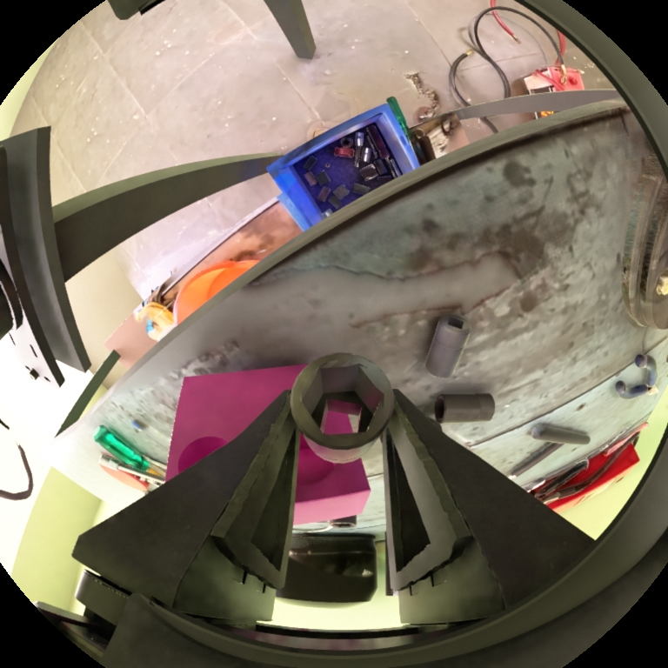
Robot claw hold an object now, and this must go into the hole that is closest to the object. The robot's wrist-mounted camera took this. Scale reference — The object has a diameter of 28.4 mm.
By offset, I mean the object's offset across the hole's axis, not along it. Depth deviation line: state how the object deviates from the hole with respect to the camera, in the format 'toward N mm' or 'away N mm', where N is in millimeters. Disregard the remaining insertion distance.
toward 1.7 mm

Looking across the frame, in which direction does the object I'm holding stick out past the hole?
To the right.

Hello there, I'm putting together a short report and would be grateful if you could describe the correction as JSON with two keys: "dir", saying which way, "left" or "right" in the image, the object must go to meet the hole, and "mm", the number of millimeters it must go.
{"dir": "left", "mm": 16.3}

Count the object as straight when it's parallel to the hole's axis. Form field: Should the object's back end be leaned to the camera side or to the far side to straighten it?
The back end should be leaned 20° to the far side.

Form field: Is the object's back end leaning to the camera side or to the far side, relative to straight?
The back end leans 20° to the camera side.

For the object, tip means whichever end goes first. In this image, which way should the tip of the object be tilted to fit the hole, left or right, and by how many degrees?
Left, 3 degrees

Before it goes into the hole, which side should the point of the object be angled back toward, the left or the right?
It should be angled back toward the left.

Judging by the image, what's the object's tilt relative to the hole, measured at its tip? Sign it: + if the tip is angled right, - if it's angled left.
3°
